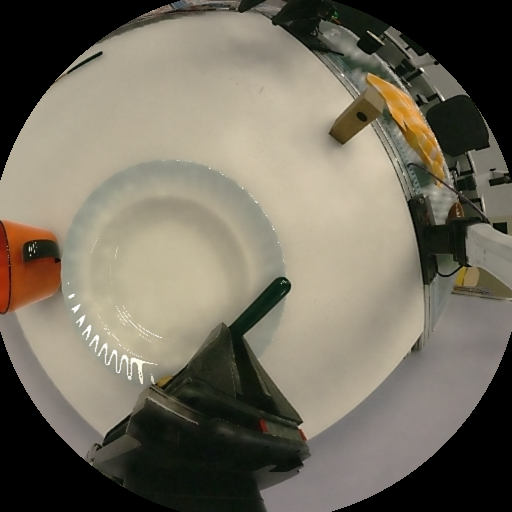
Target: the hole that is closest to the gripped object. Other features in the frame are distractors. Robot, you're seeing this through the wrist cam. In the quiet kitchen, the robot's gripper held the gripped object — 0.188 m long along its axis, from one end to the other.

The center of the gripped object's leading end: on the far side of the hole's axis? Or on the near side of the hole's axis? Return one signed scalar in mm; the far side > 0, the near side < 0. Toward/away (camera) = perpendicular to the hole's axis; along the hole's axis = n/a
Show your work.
Leading end at (288, 279), hole at (361, 116)
Gap along the axis ≈ 217.5 mm
Pushed straight in, it lands at (361, 116)
Its miss has a component of 0.0 px to the far side
Scale that way ≈ 0.61 px/mm
Offset = 0.0 / 0.61 = 0.0 mm
Answer: 0.0
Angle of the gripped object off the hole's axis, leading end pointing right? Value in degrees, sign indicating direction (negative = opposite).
15
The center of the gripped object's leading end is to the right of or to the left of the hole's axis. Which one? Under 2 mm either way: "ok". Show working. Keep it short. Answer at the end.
Leading end at (288, 279), hole at (361, 116)
Gap along the axis ≈ 217.5 mm
Pushed straight in, it lands at (361, 116)
Its miss has a component of 0.3 px left
Scale that way ≈ 0.81 px/mm
Offset = 0.3 / 0.81 = 0.4 mm
Answer: ok
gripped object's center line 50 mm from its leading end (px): (239, 327)
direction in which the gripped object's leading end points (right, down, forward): [0.70, -0.71, 0.05]
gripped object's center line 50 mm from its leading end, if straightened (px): (253, 339)
